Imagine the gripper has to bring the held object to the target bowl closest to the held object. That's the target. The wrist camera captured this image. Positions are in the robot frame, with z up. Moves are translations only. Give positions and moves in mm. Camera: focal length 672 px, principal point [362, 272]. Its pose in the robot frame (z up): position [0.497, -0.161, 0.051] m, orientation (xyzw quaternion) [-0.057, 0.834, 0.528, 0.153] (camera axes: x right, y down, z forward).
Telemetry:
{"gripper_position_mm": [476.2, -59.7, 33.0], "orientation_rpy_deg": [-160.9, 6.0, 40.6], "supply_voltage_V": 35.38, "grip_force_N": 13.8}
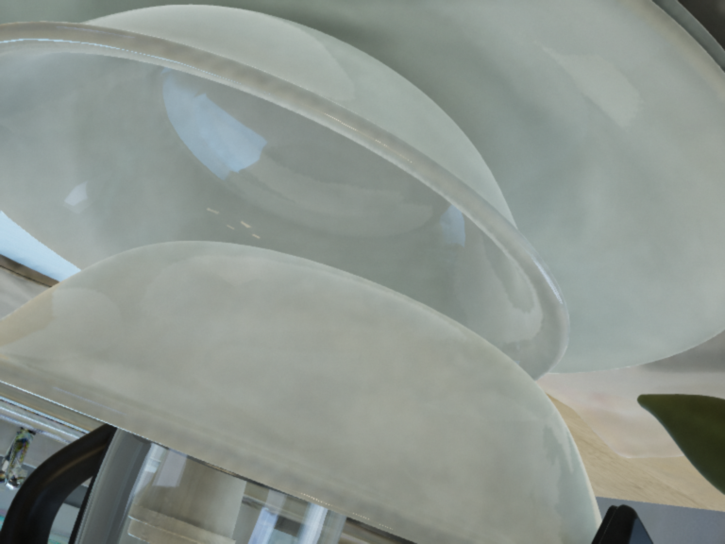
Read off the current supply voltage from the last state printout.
35.38 V
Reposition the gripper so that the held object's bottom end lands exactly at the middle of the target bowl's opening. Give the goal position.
[500.0, -63.8, 29.1]
